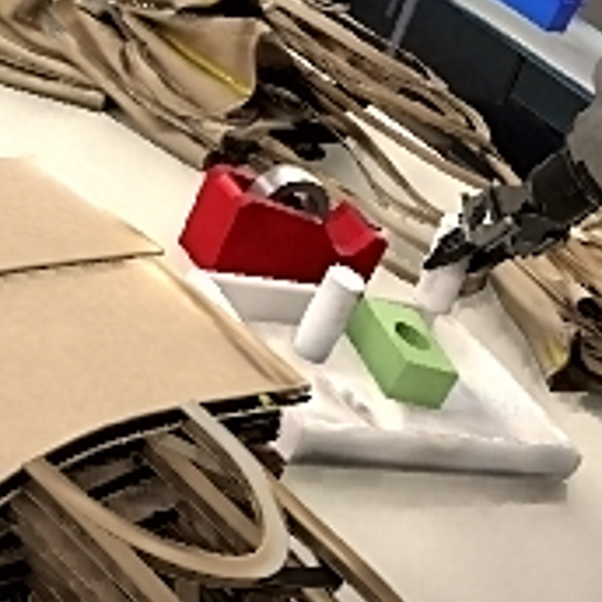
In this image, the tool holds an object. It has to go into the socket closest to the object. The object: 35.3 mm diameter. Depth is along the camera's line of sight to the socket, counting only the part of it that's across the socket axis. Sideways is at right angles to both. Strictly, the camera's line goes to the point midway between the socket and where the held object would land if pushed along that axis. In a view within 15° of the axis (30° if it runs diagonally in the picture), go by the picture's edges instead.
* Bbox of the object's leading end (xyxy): [414, 296, 449, 316]
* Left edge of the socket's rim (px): [394, 323]
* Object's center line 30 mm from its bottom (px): [443, 274]
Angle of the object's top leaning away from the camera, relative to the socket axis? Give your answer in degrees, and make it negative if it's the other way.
5
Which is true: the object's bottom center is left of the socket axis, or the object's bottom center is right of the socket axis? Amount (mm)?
Hard to tell from this view: probably between 7.0 mm left and 6.0 mm right. I'd look again from closer, or from another side.
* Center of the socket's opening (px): [412, 336]
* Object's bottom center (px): [431, 306]
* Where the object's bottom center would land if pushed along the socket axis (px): [413, 338]
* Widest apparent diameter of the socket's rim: 43 px
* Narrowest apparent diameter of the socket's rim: 16 px
